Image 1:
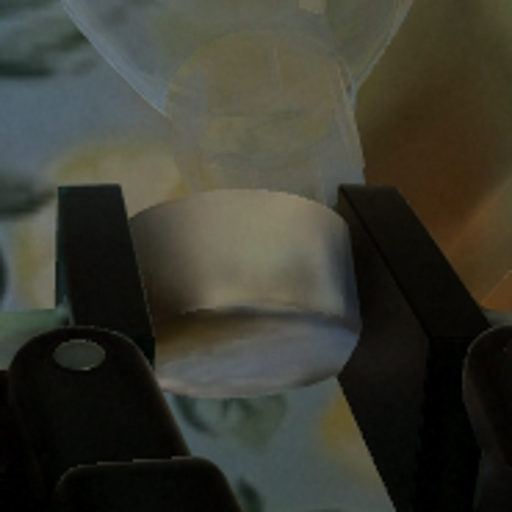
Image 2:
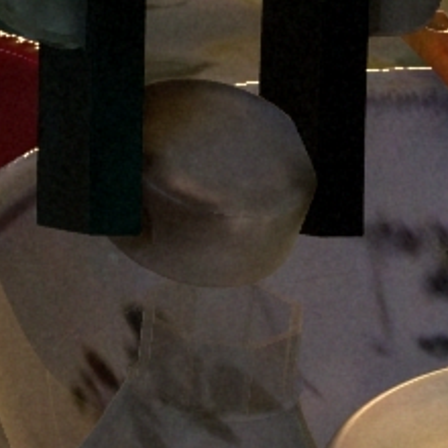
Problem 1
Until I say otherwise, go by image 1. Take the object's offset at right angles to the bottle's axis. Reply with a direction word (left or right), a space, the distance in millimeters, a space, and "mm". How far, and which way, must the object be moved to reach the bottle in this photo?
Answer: right 5.9 mm
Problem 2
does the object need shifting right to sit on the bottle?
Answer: yes
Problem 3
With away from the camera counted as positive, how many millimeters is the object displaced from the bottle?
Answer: -1.6 mm
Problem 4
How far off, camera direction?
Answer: 1.6 mm too close to the camera.
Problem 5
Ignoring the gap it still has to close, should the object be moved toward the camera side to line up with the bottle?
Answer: No
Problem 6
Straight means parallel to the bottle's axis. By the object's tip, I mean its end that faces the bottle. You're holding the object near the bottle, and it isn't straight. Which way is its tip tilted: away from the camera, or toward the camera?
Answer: toward
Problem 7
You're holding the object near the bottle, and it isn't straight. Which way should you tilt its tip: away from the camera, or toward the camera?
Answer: away
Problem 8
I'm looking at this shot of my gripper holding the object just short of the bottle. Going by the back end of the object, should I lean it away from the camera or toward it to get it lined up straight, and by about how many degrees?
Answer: Toward the camera, 19°
